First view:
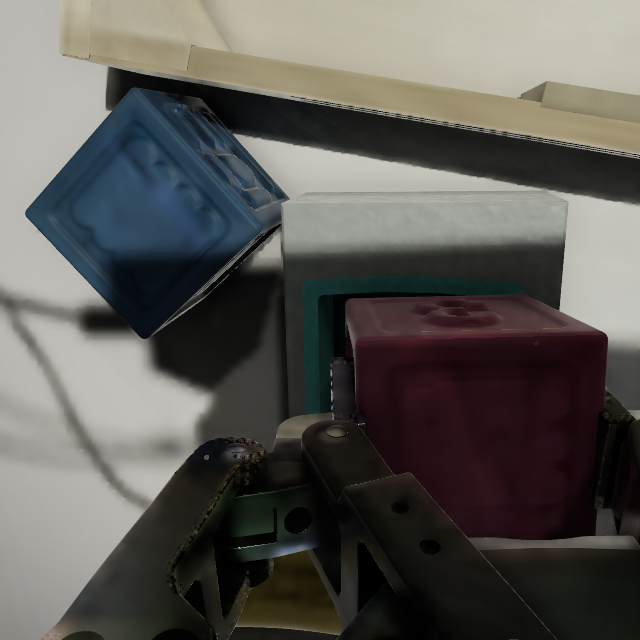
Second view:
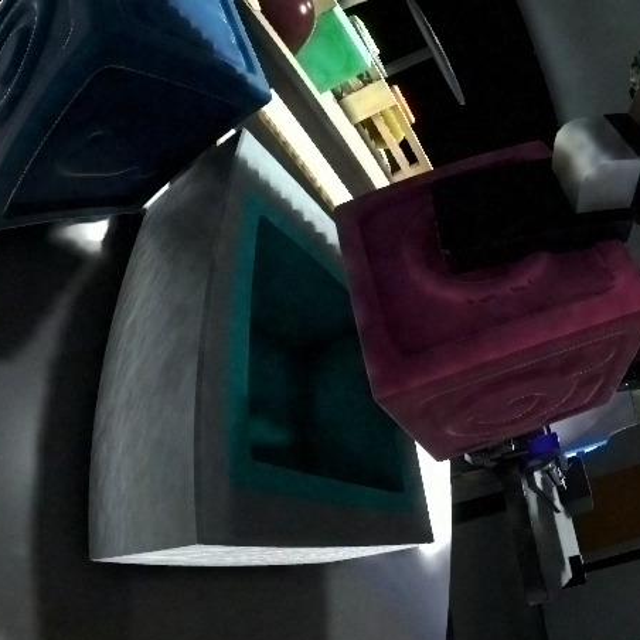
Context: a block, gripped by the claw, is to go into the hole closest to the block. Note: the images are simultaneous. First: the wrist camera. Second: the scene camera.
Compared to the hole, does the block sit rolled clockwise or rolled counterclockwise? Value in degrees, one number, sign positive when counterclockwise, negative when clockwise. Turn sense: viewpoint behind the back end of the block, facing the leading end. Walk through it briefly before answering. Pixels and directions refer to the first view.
Across its leading end, its midline runs from (346,385) to (523,381)
Matched to the hole, that would run from (346,384) to (523,382)
So it's rolled about 1° counterclockwise
So: +1
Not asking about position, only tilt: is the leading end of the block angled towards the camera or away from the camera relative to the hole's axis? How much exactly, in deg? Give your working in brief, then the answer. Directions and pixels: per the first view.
Leading end at (435,383)
50 mm back along its center line: (476,449)
If it were straight, that would be at (436,466)
The difference has a component of 17.5 px towards the camera
At about 4.08 px/mm, that's 17.5 / 4.08 = 4.3 mm
Its back end leans asin(4.3 / 50) = 5° that way, so its leading end points away from the camera
So: 5 degrees away
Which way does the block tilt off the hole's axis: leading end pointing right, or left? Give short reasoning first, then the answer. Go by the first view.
Leading end at (435,383)
50 mm back along its center line: (476,449)
If it were straight, that would be at (436,466)
The difference has a component of 39.2 px right
At about 4.63 px/mm, that's 39.2 / 4.63 = 8.5 mm
Its back end leans asin(8.5 / 50) = 10° that way, so its leading end points left
So: Left
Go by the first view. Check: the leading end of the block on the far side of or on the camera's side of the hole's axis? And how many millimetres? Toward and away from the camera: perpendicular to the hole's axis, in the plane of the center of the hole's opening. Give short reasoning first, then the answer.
The first view: leading end at (435,383), hole at (408,382)
The second view: leading end at (386,344), hole at (334,361)
Let g be the gap along the axis, d the offset away from the first view's camera, and s the offset to the right in the first view
s ≈ 8.2 mm
In the first view it looks -0.6 mm out along the axis: 0.37 g + 0.93 d - 0.05 s = -0.6
In the second view it looks 13.6 mm out along the axis: 0.89 g - 0.26 d + 0.38 s = 13.6
Solving: g = 10.5 mm, d = -4.4 mm
So: 4.4 mm to the camera's side
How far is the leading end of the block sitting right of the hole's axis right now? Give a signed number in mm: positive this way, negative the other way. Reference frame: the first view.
+8.2
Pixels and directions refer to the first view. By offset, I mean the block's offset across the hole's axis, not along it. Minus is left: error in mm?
8.2 mm
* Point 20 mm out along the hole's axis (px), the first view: (405,408)
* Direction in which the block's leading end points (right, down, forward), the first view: [0.00, -0.19, 0.98]
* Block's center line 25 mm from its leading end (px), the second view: (480,310)
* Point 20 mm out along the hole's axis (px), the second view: (409,330)
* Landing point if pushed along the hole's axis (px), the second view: (350,359)
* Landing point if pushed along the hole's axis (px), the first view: (435,370)
